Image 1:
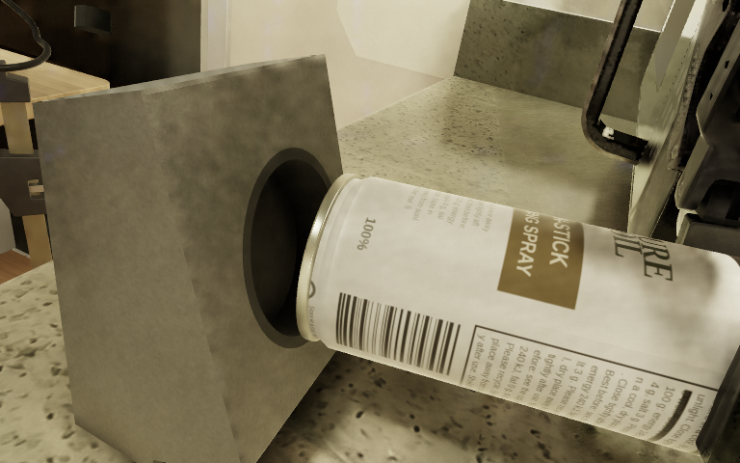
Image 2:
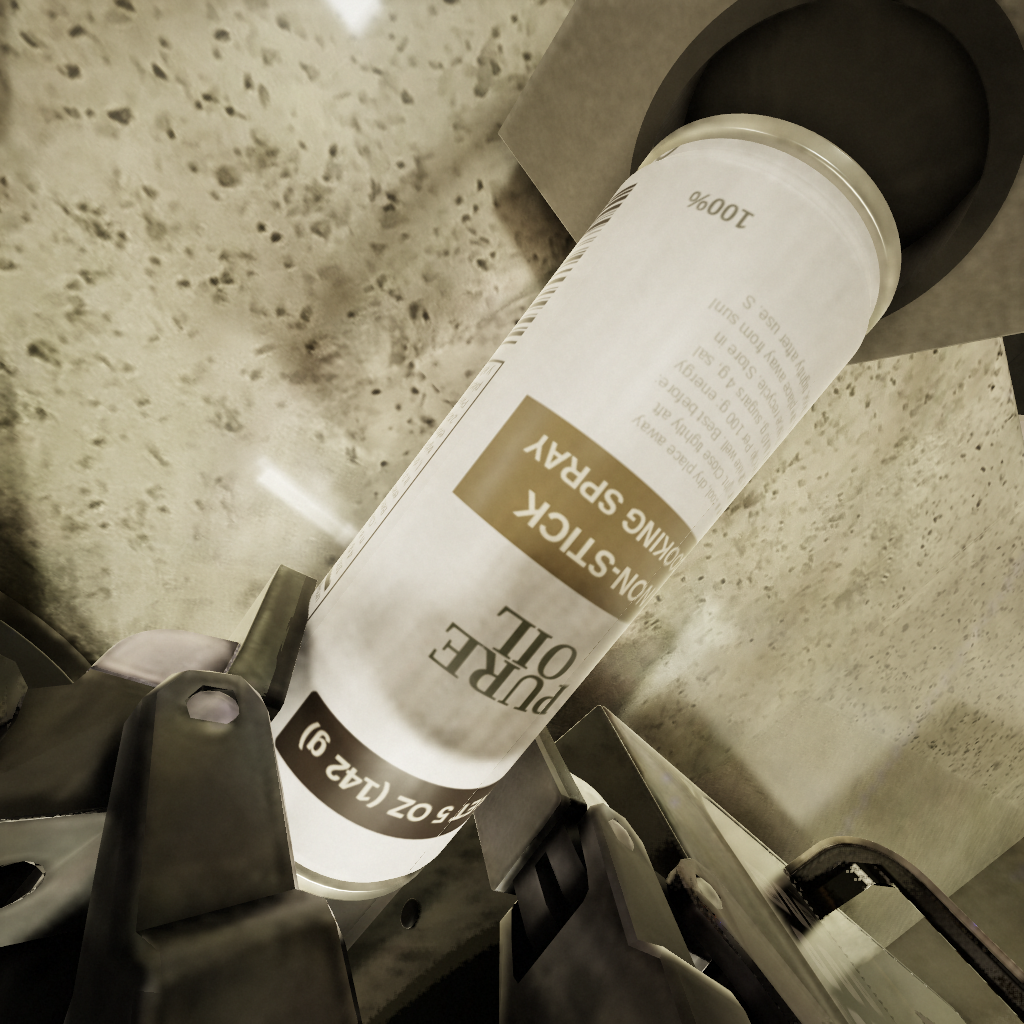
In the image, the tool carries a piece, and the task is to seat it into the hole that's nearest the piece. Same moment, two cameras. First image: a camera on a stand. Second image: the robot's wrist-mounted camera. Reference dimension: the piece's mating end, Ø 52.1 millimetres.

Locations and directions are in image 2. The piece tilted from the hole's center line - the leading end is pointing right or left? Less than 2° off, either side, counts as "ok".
Right

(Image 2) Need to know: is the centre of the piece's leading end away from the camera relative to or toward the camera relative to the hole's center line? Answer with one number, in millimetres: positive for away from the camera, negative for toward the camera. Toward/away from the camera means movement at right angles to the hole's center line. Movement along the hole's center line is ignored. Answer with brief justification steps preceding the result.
Image 2: leading end at (742, 259), hole at (775, 212)
Image 1: leading end at (329, 255), hole at (300, 247)
Let g be the gap along the axis, d the offset away from image 2's camera, and s the offset to the right in image 2
s ≈ -0.2 mm
In image 2 it looks 7.9 mm out along the axis: 0.56 g + 0.83 d = 7.9
In image 1 it looks 8.8 mm out along the axis: 0.88 g + 0.4 d + 0.27 s = 8.8
Solving: g = 8.3 mm, d = 3.9 mm
Answer: +3.9

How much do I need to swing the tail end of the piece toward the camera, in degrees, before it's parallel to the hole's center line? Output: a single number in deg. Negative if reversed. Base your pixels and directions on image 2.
+15
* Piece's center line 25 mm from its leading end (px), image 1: (409, 276)
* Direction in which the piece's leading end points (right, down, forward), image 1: [-0.95, -0.23, 0.20]
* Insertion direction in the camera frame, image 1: [-0.93, 0.00, 0.37]
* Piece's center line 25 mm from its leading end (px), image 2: (658, 365)
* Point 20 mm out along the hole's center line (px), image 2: (726, 286)
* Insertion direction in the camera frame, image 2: [0.56, -0.80, 0.21]
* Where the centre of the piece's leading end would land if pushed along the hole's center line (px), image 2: (761, 230)
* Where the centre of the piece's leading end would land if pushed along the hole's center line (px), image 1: (305, 255)

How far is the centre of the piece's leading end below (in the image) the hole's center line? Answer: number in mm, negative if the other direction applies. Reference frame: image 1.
+2.3

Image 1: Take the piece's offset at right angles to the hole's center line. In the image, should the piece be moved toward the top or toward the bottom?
Top
